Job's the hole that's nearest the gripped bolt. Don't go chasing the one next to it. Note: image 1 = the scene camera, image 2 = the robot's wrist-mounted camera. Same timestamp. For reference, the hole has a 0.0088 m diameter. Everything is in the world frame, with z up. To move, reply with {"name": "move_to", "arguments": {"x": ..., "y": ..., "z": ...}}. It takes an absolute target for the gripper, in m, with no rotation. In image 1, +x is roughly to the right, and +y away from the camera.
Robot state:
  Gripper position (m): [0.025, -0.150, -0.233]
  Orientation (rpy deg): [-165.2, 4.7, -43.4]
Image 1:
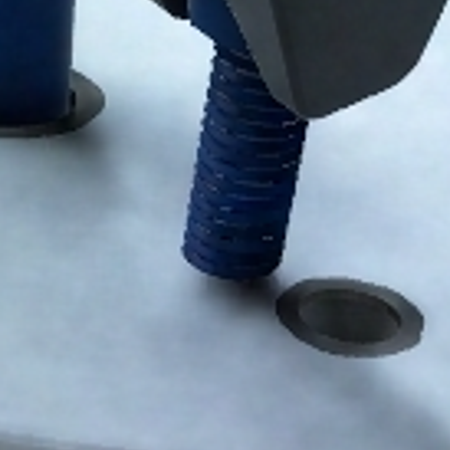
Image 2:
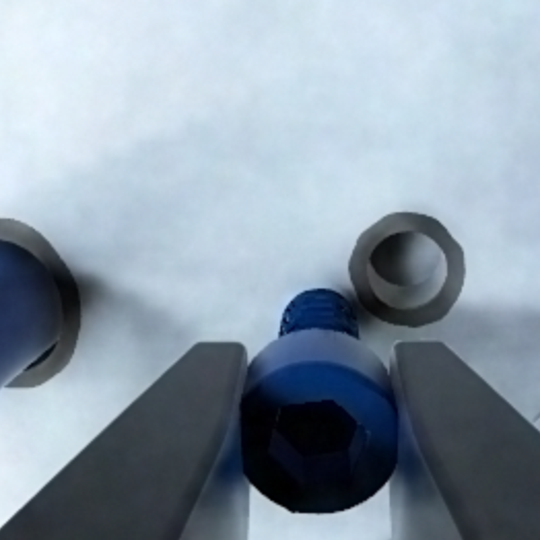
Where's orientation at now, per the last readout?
[-165.2, 4.7, -43.4]
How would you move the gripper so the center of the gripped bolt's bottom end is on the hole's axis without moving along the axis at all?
{"name": "move_to", "arguments": {"x": 0.036, "y": -0.153, "z": -0.233}}
